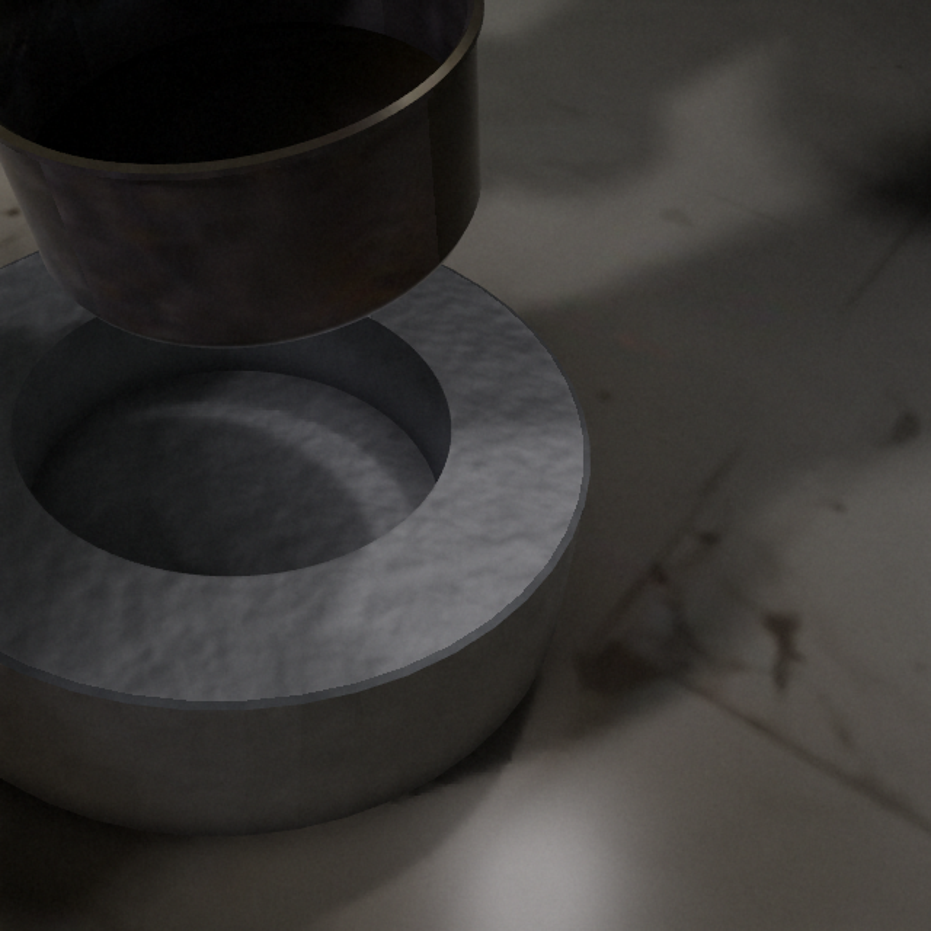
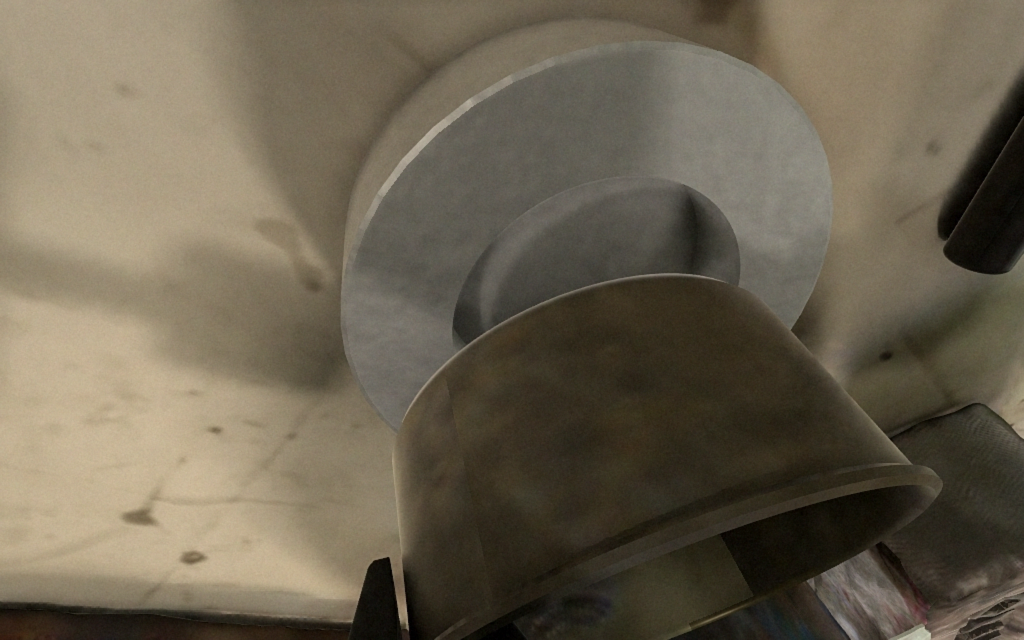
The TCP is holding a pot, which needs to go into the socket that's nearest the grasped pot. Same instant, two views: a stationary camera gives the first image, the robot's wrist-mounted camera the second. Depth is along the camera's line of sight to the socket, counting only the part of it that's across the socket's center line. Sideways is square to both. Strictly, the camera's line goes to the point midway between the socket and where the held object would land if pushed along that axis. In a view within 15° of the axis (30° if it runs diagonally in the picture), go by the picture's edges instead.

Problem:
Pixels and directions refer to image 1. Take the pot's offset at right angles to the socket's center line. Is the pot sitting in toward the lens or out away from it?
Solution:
out

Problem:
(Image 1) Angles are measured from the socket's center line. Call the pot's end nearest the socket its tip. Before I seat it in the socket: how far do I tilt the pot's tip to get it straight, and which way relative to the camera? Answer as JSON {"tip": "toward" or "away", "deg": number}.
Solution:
{"tip": "toward", "deg": 4}

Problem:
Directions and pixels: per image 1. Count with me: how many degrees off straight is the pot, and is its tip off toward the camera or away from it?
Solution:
4 degrees, away from the camera.

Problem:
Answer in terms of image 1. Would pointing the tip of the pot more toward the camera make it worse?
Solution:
No

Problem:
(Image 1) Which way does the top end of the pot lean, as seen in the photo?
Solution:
Left

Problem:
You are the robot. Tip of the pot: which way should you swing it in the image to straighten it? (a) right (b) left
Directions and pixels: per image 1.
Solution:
b

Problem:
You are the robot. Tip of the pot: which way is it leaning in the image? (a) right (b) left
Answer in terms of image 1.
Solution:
a

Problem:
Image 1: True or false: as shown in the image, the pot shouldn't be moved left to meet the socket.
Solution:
False

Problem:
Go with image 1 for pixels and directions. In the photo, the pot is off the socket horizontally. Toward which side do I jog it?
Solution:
The left side
